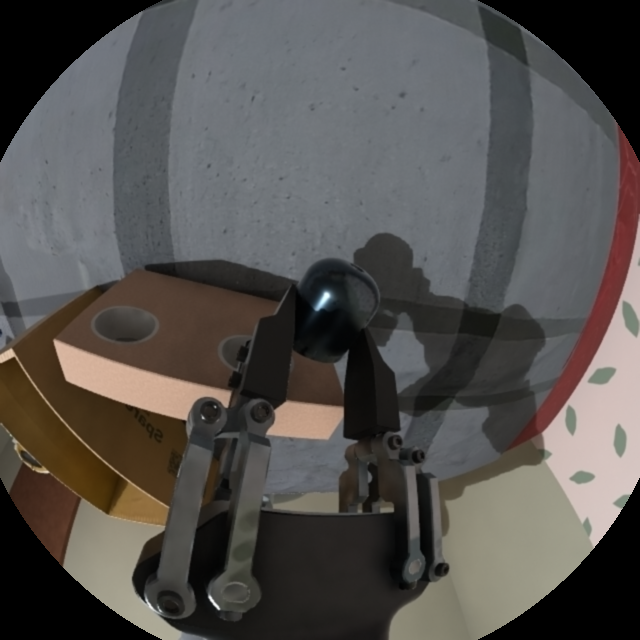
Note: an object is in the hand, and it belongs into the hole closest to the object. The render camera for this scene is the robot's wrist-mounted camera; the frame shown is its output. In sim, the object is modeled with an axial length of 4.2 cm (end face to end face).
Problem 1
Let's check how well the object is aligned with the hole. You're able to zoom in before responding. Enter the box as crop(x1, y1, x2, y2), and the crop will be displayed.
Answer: crop(240, 240, 490, 490)
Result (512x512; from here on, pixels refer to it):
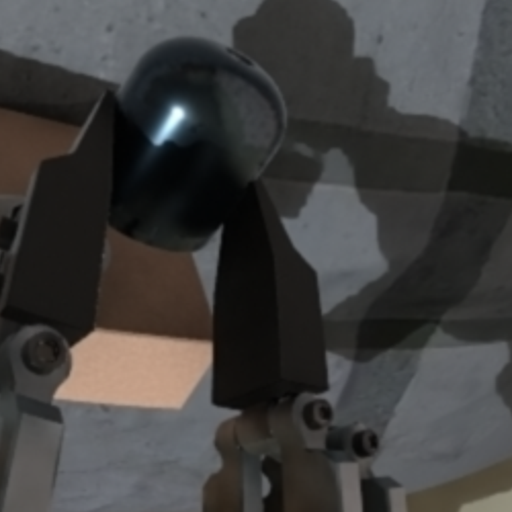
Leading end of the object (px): [143, 202]
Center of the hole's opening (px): [33, 235]
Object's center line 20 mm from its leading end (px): [187, 137]
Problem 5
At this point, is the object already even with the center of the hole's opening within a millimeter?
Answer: No
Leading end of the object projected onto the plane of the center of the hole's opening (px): [117, 268]
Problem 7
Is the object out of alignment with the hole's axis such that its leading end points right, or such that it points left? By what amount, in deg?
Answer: 10.0 degrees left
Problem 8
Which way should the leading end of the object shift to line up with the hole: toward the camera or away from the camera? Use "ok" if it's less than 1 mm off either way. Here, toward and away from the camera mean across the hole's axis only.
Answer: Away
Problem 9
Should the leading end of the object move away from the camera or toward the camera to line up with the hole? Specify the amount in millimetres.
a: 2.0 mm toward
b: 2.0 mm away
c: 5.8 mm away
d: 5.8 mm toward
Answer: b
